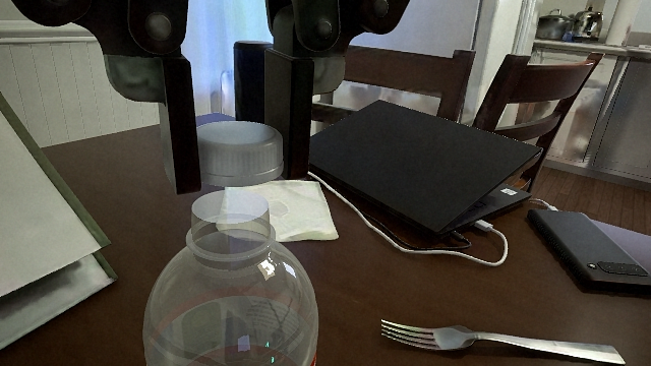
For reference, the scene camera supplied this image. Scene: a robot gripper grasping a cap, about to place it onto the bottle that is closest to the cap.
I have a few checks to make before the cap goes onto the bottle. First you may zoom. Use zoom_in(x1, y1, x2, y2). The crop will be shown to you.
zoom_in(160, 70, 340, 250)
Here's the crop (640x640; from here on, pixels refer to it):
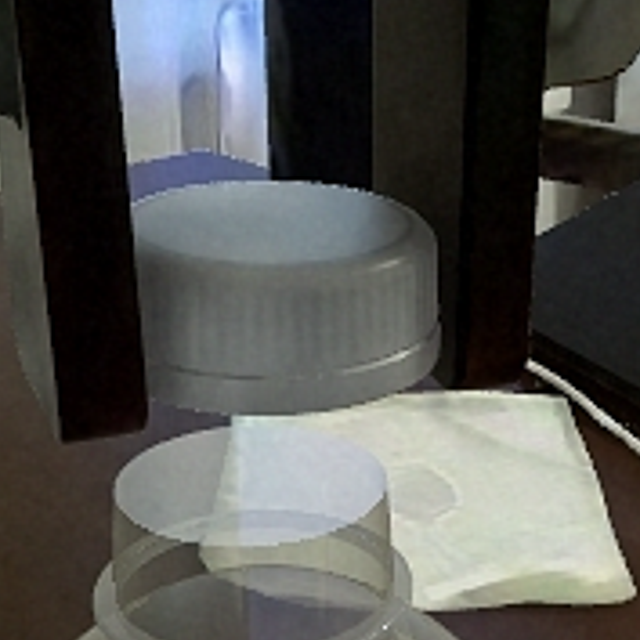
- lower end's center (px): (274,349)
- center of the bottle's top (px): (253,480)
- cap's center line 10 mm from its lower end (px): (272,240)
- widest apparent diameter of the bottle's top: 275 px
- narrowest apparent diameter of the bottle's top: 122 px
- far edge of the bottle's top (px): (252,424)

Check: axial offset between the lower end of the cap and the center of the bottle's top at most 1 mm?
no
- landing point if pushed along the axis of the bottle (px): (277,488)
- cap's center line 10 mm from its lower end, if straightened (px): (271,240)

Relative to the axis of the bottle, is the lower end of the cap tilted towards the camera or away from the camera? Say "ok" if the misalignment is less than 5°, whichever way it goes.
ok

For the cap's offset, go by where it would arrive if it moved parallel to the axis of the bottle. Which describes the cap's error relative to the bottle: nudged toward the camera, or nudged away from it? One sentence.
It's nudged toward the camera.

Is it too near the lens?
Yes
